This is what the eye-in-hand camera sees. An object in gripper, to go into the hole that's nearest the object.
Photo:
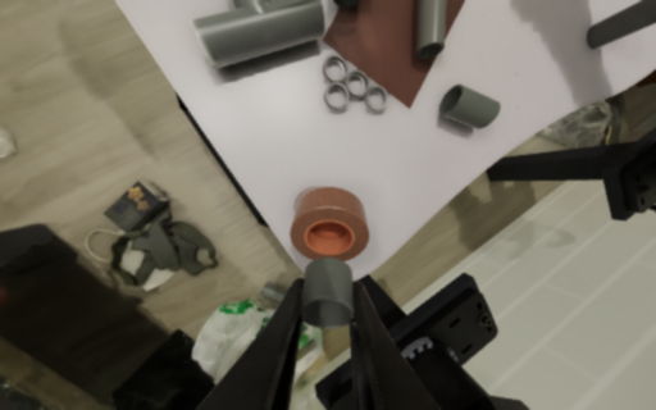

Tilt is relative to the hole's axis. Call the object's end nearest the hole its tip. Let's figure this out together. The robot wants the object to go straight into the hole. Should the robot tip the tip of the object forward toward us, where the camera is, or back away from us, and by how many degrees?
Forward toward us, 4.3 degrees.

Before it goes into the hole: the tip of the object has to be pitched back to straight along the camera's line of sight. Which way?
Toward the lens

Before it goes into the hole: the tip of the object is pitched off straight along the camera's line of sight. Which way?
Away from the lens
